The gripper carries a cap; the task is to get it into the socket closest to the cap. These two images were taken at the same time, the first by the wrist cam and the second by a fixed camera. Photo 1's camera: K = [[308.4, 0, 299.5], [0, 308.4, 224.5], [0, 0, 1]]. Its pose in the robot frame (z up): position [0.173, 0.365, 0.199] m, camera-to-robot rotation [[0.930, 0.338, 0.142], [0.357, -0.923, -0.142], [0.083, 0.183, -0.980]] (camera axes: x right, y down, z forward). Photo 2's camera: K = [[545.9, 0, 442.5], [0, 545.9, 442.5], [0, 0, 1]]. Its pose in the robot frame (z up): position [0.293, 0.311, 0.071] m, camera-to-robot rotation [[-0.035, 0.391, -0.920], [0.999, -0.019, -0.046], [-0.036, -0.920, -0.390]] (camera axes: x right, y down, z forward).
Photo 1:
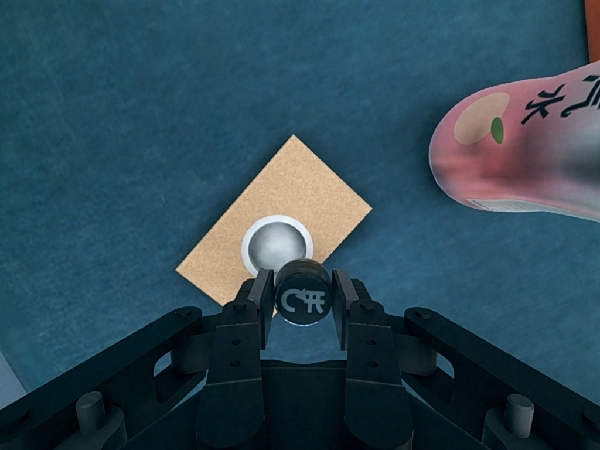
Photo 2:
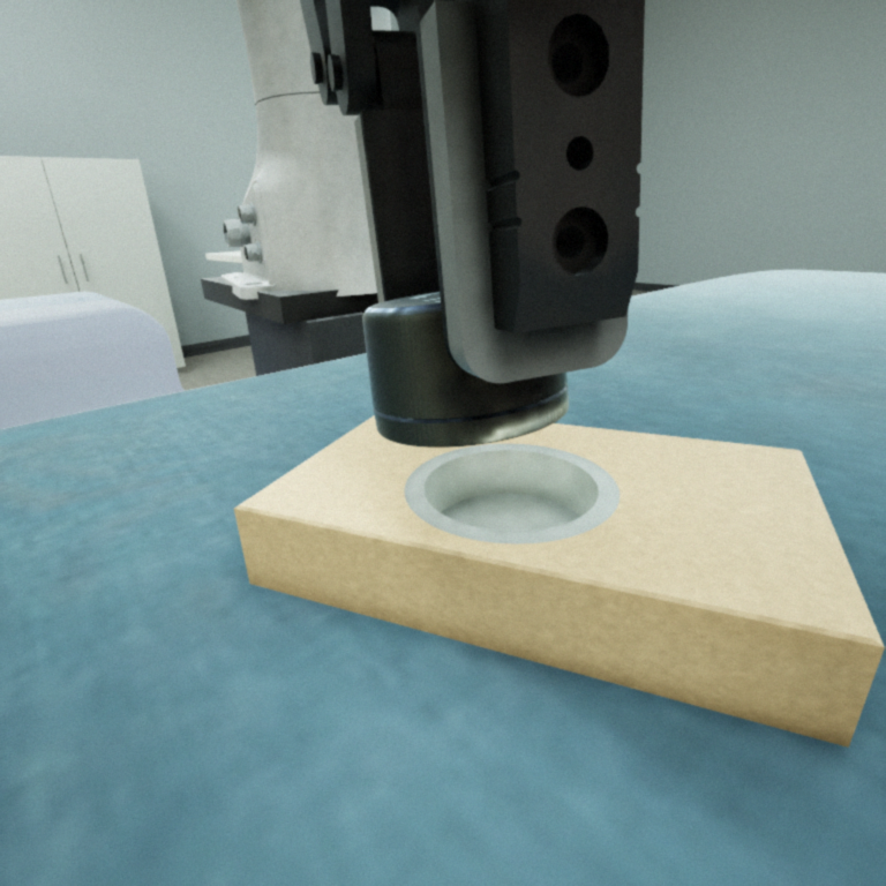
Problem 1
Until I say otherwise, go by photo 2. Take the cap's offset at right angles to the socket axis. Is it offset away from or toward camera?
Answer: Toward
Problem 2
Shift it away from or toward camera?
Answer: Away
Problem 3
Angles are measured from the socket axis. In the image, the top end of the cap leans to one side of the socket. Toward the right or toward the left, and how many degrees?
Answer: Toward the left, 6°
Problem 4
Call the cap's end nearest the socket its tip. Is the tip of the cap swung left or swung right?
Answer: It's swung right.
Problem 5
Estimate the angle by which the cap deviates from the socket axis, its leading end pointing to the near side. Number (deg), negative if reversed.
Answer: 4
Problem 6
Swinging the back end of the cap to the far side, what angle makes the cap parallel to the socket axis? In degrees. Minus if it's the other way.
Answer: -4
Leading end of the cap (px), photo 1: (303, 284)
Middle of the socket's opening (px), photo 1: (277, 250)
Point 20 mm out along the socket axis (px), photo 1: (278, 260)
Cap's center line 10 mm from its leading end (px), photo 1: (303, 292)
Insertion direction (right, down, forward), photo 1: [-0.08, -0.18, 0.98]
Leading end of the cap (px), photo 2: (471, 415)
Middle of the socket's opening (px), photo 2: (509, 484)
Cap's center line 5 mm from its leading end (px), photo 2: (468, 385)
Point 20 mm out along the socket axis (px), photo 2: (510, 391)
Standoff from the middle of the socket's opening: 2.17 cm
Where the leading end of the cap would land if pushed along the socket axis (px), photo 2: (473, 530)
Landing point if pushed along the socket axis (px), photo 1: (299, 271)
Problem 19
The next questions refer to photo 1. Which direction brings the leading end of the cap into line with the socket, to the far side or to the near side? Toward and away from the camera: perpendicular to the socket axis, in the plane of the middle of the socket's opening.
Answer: Near side
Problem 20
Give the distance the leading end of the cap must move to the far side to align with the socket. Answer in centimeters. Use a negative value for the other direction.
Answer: -1.52
